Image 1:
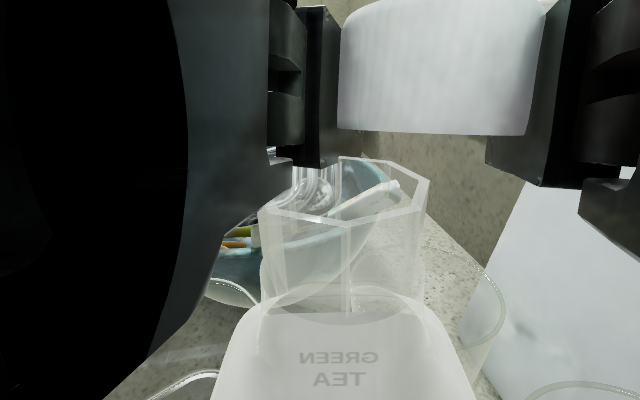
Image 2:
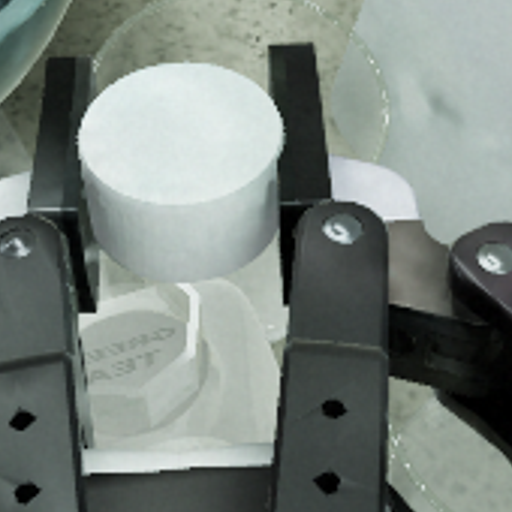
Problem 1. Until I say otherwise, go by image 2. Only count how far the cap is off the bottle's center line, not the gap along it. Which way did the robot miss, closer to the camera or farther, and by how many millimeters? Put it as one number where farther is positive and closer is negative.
+15 mm
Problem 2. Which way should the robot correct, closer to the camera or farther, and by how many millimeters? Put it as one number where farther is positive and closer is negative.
-15 mm
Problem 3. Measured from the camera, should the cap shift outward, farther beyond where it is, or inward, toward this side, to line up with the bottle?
Inward
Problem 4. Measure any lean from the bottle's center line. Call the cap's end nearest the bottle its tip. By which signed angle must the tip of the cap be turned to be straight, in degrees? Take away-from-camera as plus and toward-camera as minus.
+12°
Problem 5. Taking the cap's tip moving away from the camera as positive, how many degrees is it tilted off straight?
-12°
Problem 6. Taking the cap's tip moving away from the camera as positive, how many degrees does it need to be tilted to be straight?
12°
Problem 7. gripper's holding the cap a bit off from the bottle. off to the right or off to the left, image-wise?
to the right
